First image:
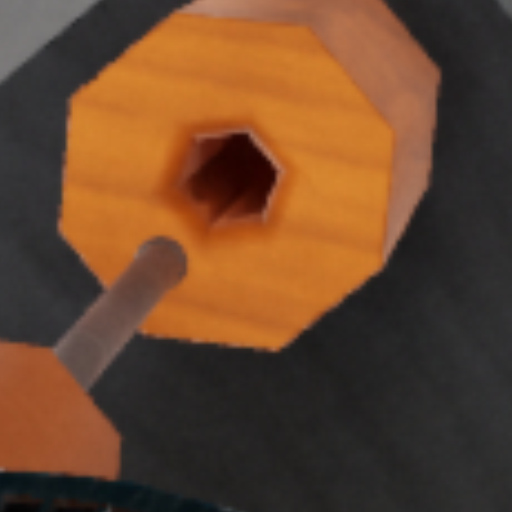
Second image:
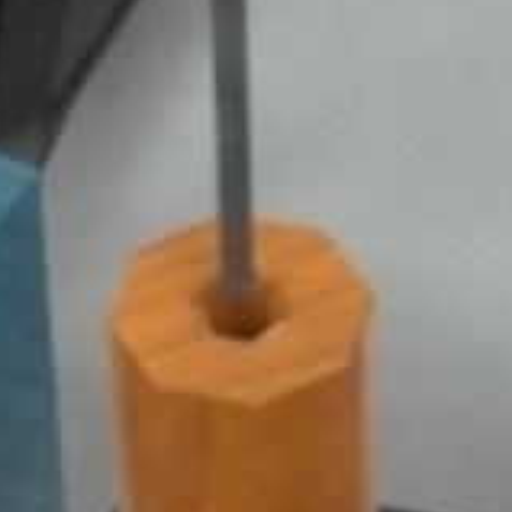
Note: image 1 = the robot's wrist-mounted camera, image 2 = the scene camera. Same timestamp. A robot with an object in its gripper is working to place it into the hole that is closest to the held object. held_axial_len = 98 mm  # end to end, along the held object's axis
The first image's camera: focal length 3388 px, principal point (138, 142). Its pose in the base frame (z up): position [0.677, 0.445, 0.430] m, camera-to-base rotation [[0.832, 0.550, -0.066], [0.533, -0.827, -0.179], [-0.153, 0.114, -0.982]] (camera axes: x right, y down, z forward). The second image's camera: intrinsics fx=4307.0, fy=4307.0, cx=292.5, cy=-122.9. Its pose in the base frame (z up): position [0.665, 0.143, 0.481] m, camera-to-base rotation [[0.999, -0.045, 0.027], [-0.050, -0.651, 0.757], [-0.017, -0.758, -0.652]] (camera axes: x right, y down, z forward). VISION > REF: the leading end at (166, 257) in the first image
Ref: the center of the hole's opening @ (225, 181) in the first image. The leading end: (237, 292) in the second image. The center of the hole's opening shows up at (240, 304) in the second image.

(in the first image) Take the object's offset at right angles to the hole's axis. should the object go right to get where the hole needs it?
yes
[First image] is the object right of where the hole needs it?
no
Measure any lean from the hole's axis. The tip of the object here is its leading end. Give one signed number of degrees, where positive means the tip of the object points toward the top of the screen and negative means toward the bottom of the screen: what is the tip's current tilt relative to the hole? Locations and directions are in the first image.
4.6
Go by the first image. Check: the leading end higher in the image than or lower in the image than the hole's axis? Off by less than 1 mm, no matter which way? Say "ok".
lower
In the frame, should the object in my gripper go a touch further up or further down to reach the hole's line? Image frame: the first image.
up
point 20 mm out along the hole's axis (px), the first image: (183, 223)
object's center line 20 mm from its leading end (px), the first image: (101, 332)
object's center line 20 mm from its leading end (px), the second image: (233, 140)
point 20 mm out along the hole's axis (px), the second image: (234, 141)
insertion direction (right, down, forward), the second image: [0.02, 0.76, 0.65]
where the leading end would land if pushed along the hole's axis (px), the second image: (239, 347)
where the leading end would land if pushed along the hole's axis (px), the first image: (181, 242)
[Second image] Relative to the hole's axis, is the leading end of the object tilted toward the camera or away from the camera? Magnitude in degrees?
5.3 degrees away
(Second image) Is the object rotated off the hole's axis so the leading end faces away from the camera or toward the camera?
away
